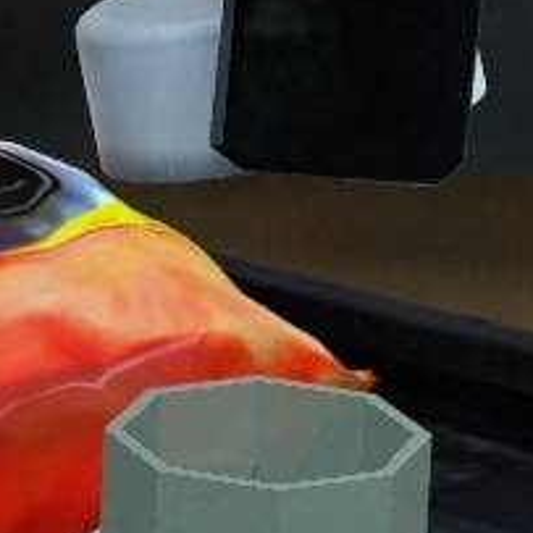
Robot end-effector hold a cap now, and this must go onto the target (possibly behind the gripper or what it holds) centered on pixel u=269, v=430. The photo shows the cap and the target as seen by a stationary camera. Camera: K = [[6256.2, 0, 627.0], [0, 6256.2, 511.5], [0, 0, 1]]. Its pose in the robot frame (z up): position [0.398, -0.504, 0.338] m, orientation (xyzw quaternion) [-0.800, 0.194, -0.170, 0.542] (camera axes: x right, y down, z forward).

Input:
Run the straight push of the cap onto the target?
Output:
No. Tilt the cap's top 15° right and 7° towards the camera, pivoting on its lower end. Move the cap 1.1 mm left and 1.3 mm towards the camera. Then slide it straight on.
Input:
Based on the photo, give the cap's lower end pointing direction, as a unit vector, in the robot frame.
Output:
[0.18, -0.22, -0.96]
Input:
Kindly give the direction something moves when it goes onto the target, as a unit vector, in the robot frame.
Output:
[0.00, 0.00, -1.00]
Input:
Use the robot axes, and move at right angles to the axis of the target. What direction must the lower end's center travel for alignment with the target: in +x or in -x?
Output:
-x
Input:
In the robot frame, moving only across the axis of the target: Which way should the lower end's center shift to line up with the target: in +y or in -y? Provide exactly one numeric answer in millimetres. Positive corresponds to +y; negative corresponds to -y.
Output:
-0.7
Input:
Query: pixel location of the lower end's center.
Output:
(294, 130)
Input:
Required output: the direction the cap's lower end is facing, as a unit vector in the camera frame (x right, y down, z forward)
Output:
[0.20, 0.95, 0.25]
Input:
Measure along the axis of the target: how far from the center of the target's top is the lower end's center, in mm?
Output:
27.7 mm
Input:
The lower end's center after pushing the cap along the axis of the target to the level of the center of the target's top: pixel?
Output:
(281, 426)
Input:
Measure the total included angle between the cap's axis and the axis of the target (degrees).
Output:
16
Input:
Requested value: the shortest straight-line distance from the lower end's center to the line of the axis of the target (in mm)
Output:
1.7
